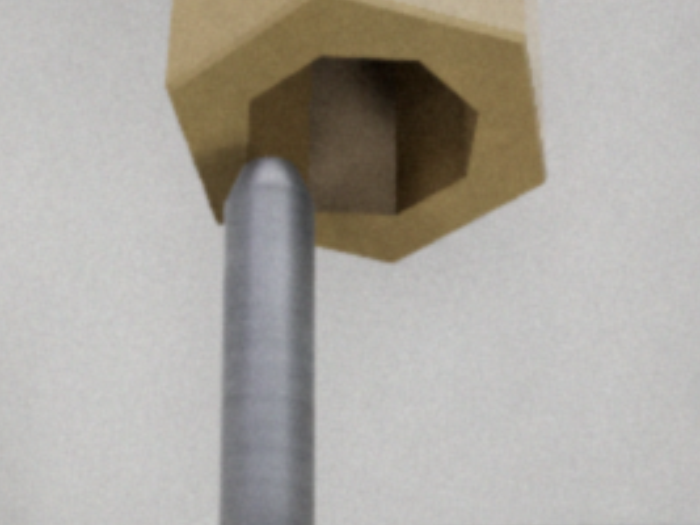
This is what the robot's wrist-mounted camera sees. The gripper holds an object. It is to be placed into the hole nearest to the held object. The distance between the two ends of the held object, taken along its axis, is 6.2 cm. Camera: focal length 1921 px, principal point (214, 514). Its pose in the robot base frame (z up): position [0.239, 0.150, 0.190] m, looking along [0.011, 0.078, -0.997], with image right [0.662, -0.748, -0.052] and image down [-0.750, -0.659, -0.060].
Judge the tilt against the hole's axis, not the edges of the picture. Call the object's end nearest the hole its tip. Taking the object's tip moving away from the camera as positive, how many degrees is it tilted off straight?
-11°
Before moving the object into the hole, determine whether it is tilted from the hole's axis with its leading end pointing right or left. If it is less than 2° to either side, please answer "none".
none
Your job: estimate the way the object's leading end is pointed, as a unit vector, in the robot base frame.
[0.72, 0.63, -0.29]
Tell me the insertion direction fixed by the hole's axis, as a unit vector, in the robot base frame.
[0.68, 0.56, -0.47]
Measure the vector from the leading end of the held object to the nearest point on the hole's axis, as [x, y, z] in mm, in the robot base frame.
[3.8, -4.6, 0.0]
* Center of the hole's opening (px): (360, 139)
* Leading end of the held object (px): (270, 168)
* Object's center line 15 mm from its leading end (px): (268, 373)
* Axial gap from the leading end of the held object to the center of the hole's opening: 3 mm
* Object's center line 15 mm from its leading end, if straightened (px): (261, 350)
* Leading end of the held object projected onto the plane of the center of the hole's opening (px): (271, 137)
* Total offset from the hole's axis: 6 mm
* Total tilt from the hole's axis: 11°
